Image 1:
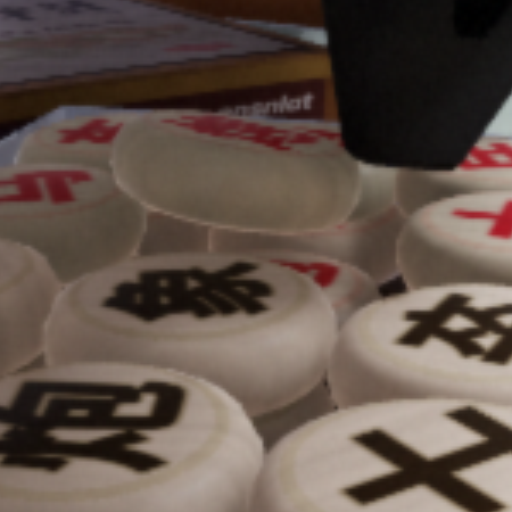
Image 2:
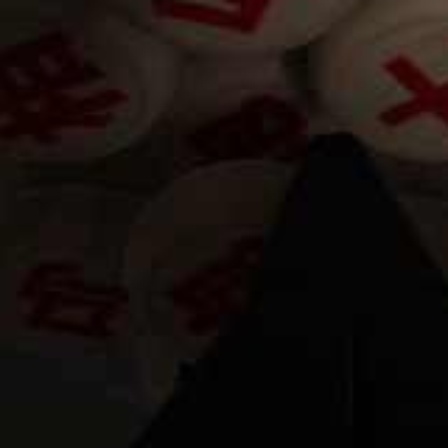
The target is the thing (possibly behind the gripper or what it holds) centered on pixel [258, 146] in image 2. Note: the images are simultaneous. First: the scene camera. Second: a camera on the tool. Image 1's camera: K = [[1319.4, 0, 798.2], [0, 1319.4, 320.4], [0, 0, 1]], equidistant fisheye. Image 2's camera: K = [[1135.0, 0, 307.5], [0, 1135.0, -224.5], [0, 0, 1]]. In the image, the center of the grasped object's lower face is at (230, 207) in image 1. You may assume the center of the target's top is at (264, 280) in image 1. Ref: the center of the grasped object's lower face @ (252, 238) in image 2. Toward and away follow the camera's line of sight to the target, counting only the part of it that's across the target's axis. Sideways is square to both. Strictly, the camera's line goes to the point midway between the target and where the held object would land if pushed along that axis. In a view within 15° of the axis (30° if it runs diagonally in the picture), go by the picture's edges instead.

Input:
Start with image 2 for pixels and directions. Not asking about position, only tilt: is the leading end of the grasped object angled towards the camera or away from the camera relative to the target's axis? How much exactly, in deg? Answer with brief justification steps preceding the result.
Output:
If it were straight, the grasped object would be seen about 58° from end-on
It's seen about 47° from end-on
Its tail end leans 58 - 47 = 11° towards the camera, so its leading end points away from the camera
Answer: 11 degrees away
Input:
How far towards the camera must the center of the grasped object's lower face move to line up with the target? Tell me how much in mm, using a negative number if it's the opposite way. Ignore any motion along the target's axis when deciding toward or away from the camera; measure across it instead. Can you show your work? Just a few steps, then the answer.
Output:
Image 2: leading end at (252, 238), target at (258, 146)
Image 1: leading end at (230, 207), target at (264, 280)
Let g be the gap along the axis, d the offset away from image 2's camera, and s the offset to the right in image 2
s ≈ -0.2 mm
In image 2 it looks 9.6 mm out along the axis: 0.81 g + 0.59 d = 9.6
In image 1 it looks -3.7 mm across the axis (right is positive): -0.86 d + 0.51 s = -3.7
Solving: g = 8.8 mm, d = 4.2 mm
Answer: 4.2
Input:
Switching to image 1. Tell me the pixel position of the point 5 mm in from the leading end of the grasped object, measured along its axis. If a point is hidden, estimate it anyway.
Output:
(238, 160)
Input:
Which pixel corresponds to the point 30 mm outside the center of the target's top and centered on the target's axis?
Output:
(270, 2)
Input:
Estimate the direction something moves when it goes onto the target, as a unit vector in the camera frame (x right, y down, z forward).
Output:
[-0.13, 0.93, 0.34]
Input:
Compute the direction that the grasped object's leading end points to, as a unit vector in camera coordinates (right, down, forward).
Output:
[-0.25, 0.95, 0.20]
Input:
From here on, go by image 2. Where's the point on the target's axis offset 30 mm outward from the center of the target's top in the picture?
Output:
(245, 421)
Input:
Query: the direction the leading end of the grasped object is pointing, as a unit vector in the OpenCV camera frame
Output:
[-0.01, -0.43, 0.90]
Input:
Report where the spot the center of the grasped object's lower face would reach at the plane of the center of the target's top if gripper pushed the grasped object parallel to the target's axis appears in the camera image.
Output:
(255, 168)
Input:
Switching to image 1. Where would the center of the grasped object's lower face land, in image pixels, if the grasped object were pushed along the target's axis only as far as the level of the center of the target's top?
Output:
(230, 287)
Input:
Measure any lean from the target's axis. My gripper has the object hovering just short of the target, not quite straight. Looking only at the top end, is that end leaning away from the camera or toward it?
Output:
Away from the camera.
